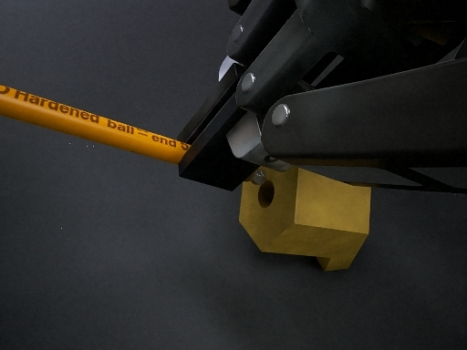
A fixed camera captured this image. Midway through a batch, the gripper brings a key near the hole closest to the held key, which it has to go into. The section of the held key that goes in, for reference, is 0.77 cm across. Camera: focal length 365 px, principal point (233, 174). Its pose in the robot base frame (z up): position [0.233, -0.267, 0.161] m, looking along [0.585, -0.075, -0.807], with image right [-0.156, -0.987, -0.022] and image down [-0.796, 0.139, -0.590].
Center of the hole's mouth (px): (265, 193)
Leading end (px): (262, 178)
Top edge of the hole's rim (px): (268, 179)
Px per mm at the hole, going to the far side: 1.4
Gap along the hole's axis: 2.0 mm
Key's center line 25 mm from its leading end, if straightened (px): (204, 166)
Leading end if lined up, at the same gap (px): (261, 192)
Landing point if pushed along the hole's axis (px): (267, 179)
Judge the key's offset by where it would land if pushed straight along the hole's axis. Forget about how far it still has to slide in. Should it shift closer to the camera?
Yes
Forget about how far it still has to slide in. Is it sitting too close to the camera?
No
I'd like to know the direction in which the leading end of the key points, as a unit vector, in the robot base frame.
[-0.01, -0.81, -0.58]
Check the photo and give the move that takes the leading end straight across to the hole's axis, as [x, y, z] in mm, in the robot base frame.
[-4.9, 1.4, -2.5]
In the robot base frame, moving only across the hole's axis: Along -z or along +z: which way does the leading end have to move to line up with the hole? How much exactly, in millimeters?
-z, 2.5 mm
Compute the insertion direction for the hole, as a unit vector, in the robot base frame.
[0.00, -0.87, -0.50]
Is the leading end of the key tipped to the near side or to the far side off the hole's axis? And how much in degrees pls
Far side, 4°
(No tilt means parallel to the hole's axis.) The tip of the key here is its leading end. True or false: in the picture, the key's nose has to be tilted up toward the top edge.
True
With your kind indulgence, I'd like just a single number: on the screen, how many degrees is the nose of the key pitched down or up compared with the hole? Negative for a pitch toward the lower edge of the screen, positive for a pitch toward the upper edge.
-4°
